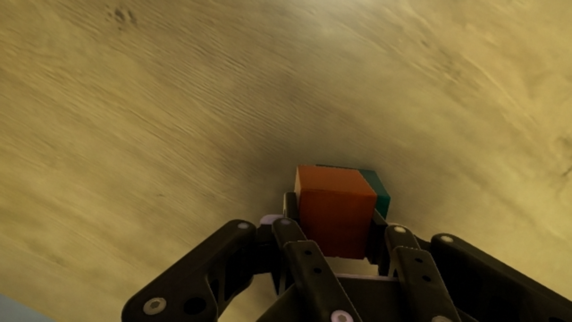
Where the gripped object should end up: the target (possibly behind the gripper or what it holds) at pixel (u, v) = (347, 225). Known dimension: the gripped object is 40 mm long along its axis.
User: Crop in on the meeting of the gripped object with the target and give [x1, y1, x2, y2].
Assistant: [200, 40, 450, 290]
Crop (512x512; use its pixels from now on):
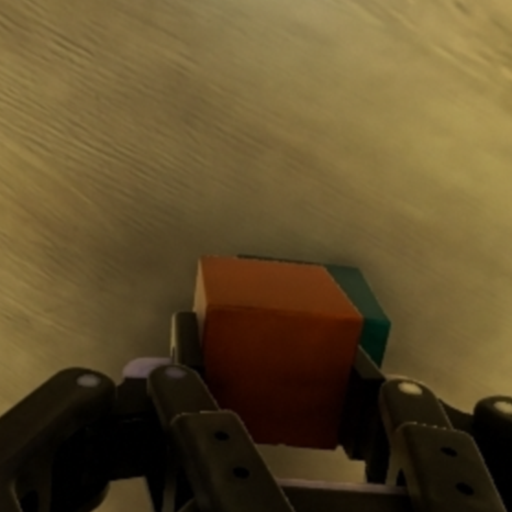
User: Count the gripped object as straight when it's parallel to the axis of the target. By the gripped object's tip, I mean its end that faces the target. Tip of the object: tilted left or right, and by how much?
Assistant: Left by 5°
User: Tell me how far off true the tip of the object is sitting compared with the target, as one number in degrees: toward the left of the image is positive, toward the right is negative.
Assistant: 5°
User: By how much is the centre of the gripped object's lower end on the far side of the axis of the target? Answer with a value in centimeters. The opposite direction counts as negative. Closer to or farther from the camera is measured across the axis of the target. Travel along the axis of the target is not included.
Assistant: -2.83
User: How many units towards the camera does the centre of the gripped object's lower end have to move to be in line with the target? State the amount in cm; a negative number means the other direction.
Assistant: -2.83
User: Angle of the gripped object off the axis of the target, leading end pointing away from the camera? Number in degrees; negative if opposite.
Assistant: +1
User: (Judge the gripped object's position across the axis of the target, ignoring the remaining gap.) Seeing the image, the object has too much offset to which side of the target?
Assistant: The left
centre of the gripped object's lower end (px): (253, 316)
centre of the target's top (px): (302, 379)
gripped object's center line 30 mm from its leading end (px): (268, 362)
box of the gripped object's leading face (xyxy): [186, 253, 324, 375]
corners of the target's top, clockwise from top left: (238, 303), (393, 322), (362, 450), (220, 431)
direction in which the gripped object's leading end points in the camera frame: [0.00, -0.29, 0.96]
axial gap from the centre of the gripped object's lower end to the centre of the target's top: 0.47 cm
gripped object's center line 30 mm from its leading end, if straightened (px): (258, 365)
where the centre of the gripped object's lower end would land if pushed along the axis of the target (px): (252, 310)
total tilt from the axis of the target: 5°
